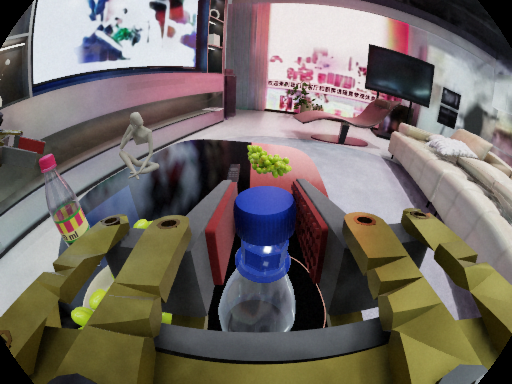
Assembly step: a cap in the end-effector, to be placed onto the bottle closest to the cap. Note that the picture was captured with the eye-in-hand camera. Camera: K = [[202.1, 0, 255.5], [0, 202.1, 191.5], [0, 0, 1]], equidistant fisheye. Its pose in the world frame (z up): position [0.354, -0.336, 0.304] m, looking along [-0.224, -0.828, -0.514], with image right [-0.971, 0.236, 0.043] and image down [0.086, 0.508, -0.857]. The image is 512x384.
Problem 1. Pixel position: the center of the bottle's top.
[265, 238]
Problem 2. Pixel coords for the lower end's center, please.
[265, 226]
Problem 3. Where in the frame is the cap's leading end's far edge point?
[266, 209]
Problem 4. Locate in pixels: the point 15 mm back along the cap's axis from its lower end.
[264, 200]
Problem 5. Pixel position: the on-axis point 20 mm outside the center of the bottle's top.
[268, 207]
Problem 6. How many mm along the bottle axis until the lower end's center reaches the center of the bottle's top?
6.2 mm
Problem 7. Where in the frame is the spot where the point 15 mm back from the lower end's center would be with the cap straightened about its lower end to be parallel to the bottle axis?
[267, 201]
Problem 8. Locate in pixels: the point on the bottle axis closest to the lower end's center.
[265, 229]
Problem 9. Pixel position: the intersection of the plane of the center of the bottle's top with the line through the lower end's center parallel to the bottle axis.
[264, 234]
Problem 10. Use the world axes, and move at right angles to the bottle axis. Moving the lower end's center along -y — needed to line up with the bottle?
No
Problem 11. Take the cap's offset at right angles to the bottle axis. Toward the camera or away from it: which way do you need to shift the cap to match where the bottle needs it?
Toward
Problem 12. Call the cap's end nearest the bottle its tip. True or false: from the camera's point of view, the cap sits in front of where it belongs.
False
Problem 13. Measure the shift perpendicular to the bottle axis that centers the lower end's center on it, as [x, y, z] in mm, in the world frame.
[0.4, 2.9, 0.0]
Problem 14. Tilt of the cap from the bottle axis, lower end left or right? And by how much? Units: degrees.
Right, 5 degrees
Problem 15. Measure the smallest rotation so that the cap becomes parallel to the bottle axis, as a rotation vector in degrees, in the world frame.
[-5, -4, 0]
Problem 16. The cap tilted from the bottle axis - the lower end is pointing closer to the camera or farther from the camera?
Closer
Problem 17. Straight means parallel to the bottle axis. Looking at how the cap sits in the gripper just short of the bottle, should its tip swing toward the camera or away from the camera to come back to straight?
Its tip should swing 3° away from the camera.
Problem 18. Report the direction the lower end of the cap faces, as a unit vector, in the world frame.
[-0.07, 0.08, -0.99]
